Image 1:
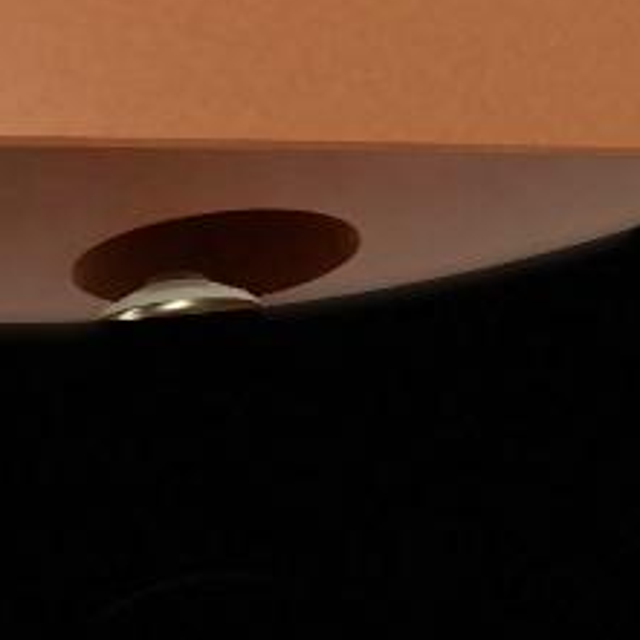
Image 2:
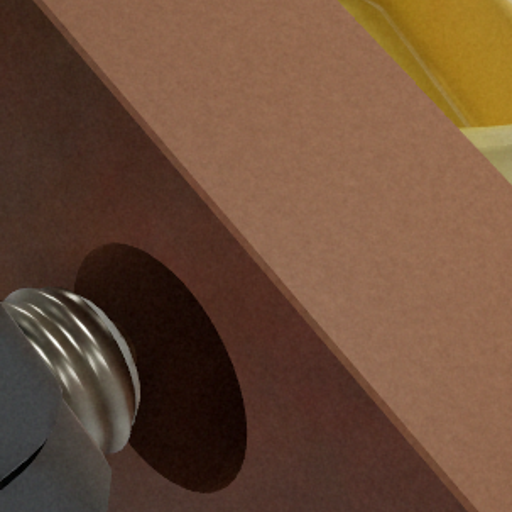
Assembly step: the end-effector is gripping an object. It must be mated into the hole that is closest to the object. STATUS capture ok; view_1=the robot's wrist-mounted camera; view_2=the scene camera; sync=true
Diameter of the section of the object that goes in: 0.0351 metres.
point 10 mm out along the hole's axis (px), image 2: (90, 403)
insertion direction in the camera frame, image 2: [0.59, -0.32, 0.74]

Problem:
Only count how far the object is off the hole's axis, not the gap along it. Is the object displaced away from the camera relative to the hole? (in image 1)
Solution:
No
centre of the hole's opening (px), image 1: (216, 265)

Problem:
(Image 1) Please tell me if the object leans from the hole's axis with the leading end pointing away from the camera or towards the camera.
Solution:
towards

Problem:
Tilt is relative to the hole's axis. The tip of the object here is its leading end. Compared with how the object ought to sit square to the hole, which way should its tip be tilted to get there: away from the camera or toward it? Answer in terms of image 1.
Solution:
Away from the camera
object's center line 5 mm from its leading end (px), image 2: (91, 359)
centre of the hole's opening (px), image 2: (155, 370)

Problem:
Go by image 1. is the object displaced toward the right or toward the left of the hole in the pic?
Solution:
toward the left

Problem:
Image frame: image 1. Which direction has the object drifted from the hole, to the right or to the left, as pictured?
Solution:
It has drifted to the left.
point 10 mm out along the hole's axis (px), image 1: (226, 341)
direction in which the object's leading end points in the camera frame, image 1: [-0.11, -0.92, 0.38]
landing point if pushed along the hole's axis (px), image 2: (131, 338)
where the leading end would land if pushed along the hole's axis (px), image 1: (173, 266)
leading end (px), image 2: (124, 342)
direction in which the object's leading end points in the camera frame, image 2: [0.60, -0.36, 0.72]
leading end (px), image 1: (174, 274)
